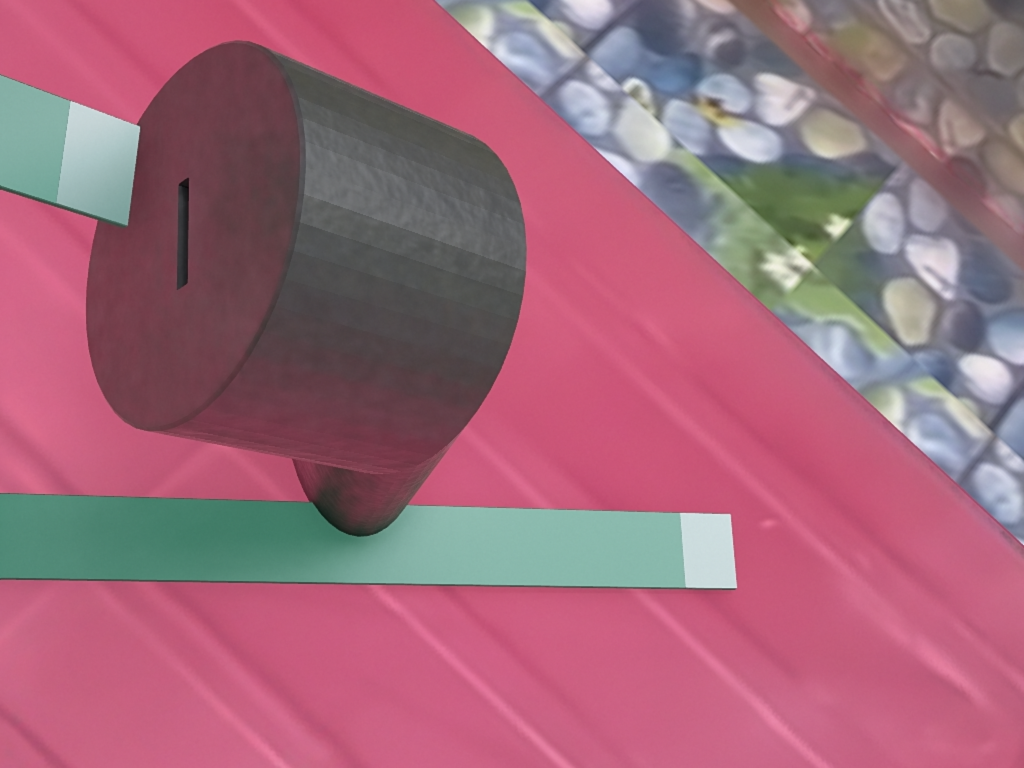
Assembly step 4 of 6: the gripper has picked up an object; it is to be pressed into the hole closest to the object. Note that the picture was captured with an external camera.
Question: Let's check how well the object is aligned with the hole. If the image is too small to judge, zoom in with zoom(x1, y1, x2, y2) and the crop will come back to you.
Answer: zoom(0, 60, 290, 350)
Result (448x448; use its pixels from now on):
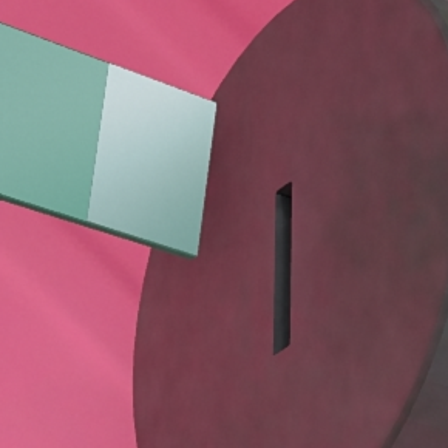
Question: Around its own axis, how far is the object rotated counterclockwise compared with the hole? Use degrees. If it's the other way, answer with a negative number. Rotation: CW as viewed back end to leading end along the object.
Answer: -9
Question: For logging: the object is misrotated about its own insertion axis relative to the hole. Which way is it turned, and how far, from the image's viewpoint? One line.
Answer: clockwise 9 degrees
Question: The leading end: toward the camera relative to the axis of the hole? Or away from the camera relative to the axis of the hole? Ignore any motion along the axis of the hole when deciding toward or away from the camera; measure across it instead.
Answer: Away
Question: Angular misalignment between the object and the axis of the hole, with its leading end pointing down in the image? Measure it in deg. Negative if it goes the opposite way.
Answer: 1
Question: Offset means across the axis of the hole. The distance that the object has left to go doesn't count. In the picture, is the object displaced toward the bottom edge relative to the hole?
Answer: No
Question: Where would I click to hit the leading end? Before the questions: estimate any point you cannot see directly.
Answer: (203, 180)
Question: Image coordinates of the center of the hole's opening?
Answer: (282, 267)
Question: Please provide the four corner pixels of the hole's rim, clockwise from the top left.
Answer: (275, 191), (292, 179), (290, 345), (273, 356)
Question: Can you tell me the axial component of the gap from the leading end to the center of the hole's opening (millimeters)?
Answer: 8.4 mm
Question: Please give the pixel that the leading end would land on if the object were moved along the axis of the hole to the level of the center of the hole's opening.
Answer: (270, 201)
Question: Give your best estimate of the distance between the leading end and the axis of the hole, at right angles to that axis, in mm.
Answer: 9.7 mm
